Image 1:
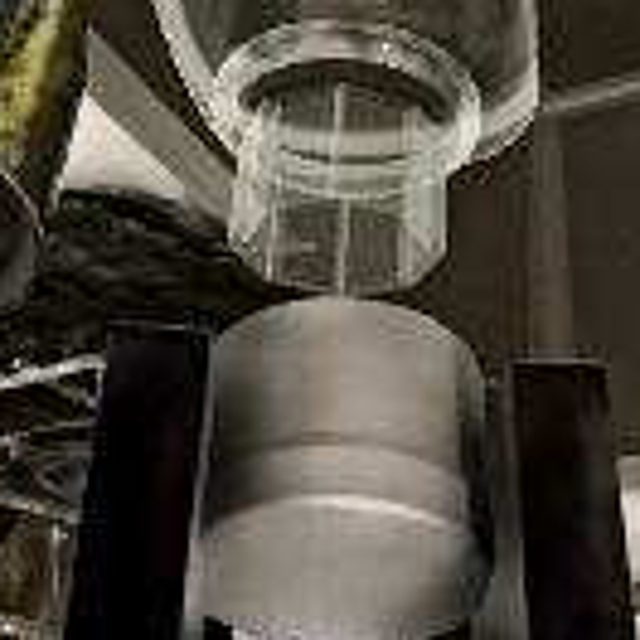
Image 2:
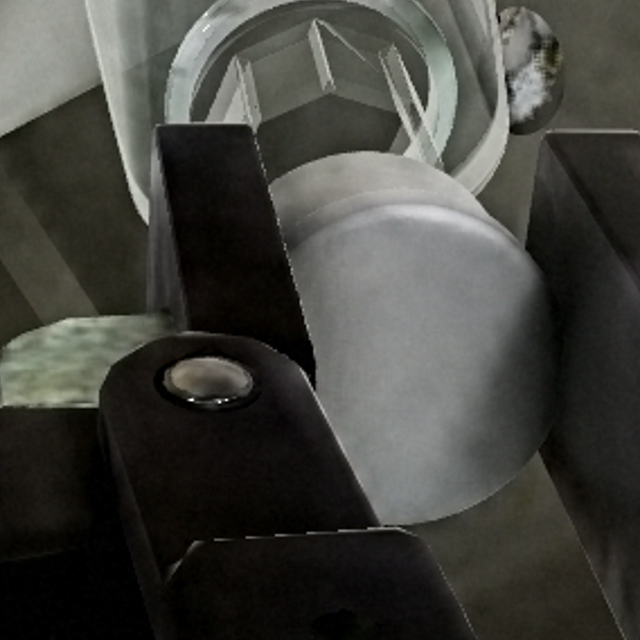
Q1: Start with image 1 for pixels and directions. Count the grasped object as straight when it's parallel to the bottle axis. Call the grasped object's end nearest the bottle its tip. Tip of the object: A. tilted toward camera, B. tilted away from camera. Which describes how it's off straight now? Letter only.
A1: B
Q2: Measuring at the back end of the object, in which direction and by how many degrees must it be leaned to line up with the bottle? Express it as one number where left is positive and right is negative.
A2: +1.8°
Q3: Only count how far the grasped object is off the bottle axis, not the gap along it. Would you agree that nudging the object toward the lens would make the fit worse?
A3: No
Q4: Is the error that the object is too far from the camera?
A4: Yes
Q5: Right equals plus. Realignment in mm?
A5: -1 mm
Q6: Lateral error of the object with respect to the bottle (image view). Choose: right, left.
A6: Right
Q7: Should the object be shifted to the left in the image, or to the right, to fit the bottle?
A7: It should be shifted to the left.
